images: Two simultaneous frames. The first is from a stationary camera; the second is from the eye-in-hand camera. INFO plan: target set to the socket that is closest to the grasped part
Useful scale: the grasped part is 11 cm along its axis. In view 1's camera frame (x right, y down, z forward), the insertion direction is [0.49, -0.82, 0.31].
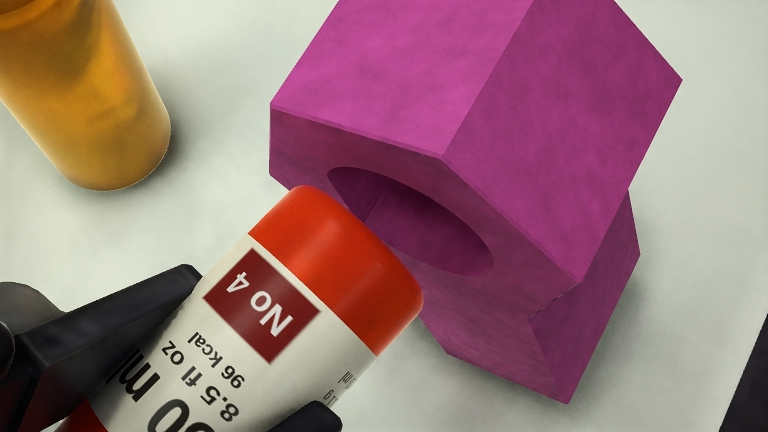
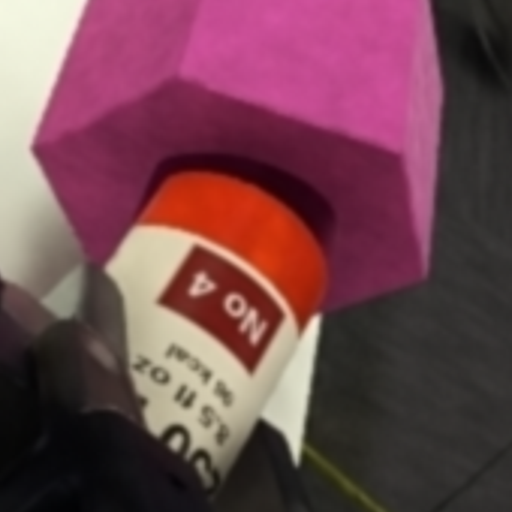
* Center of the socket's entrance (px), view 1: x=407, y=223
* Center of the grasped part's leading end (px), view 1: x=367, y=238
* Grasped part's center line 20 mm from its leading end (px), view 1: x=291, y=317
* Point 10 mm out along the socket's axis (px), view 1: x=383, y=266
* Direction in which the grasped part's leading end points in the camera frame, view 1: [0.68, -0.72, 0.15]
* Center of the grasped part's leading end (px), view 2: x=240, y=235
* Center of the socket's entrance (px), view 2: x=231, y=220
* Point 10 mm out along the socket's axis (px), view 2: x=221, y=268
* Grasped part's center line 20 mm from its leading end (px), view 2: x=184, y=327
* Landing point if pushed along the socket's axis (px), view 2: x=249, y=190
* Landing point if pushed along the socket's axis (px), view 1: x=391, y=197
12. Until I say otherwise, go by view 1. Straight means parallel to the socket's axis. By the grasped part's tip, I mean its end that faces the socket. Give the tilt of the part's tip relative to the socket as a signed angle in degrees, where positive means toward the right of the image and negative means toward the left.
+13°
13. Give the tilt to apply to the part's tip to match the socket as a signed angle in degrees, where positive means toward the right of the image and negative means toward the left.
-13°
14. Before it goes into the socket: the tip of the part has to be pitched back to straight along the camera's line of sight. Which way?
Away from the lens
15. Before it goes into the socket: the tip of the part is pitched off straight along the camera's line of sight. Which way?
Toward the lens
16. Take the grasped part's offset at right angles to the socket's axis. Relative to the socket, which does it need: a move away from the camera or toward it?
away
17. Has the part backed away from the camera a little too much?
No
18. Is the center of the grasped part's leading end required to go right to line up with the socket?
Yes
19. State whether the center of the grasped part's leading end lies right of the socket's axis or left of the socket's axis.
Left
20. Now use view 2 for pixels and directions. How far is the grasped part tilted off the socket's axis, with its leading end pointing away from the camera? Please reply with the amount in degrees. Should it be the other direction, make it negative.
2
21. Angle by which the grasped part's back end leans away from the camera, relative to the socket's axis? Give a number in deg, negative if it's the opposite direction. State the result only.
-2
